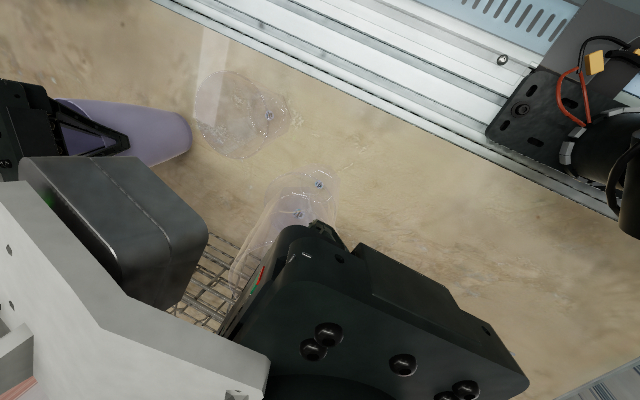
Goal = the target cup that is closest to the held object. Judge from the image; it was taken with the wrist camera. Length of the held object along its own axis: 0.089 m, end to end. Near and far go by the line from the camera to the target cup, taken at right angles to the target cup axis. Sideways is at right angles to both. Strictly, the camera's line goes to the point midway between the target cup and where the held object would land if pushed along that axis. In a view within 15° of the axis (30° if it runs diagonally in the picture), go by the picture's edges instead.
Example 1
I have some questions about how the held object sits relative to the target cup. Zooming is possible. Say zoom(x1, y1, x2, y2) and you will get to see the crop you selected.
zoom(230, 100, 400, 270)
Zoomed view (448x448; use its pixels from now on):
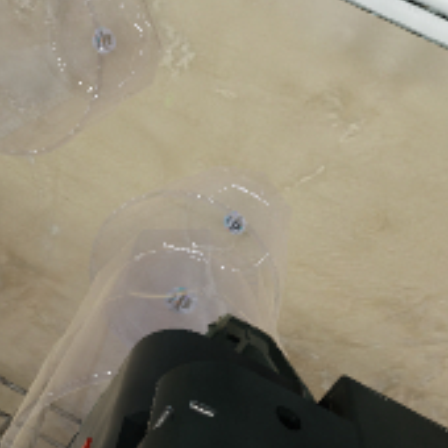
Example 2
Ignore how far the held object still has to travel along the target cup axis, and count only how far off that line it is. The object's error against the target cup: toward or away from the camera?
Toward
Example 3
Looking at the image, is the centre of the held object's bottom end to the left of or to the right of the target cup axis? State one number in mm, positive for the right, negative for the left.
+2
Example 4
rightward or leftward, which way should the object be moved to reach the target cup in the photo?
leftward
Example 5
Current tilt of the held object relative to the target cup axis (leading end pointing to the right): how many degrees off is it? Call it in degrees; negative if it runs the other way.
-18
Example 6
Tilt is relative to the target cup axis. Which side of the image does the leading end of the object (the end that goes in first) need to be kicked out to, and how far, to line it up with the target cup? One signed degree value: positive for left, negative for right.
-18°
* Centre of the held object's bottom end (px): [181, 296]
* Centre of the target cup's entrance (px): [180, 288]
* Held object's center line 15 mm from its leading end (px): [178, 319]
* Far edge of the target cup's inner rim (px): [132, 348]
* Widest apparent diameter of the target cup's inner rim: 190 px
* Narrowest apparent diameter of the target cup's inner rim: 162 px
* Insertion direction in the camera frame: [0.25, -0.37, 0.89]
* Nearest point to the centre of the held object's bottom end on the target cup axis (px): [169, 301]
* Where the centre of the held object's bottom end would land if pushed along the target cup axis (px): [191, 283]
